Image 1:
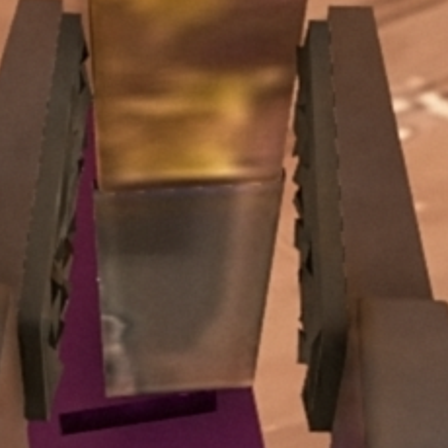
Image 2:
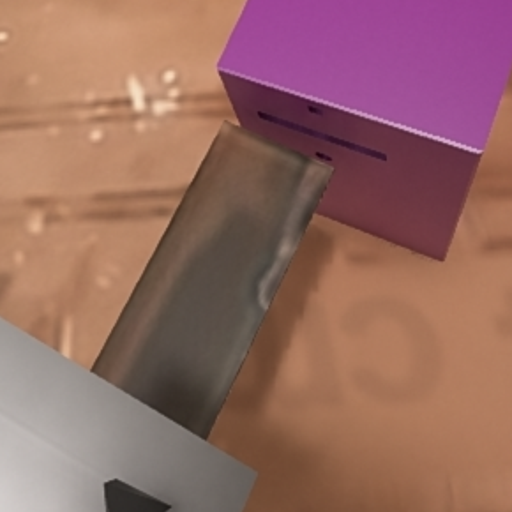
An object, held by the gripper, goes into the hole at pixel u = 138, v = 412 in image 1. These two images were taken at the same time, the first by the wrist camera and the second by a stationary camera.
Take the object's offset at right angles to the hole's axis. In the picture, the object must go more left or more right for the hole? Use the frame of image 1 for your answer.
More left

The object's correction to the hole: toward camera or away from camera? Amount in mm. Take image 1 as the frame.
Toward camera, 2 mm.

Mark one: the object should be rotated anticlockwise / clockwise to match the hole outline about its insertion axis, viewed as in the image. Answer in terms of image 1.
anticlockwise

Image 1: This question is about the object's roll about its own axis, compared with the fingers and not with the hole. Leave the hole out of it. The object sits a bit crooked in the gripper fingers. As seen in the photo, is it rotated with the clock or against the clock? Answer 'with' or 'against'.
against

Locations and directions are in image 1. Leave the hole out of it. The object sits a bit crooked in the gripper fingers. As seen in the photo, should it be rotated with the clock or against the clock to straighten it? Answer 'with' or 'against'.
with

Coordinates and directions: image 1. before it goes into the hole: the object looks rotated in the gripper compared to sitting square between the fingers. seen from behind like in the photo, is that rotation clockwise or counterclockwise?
counterclockwise

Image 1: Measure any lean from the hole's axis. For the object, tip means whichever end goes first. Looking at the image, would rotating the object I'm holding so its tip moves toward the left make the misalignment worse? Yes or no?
Yes

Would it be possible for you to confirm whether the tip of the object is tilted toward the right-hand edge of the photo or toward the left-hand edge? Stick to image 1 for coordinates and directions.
It is tilted toward the left-hand edge.
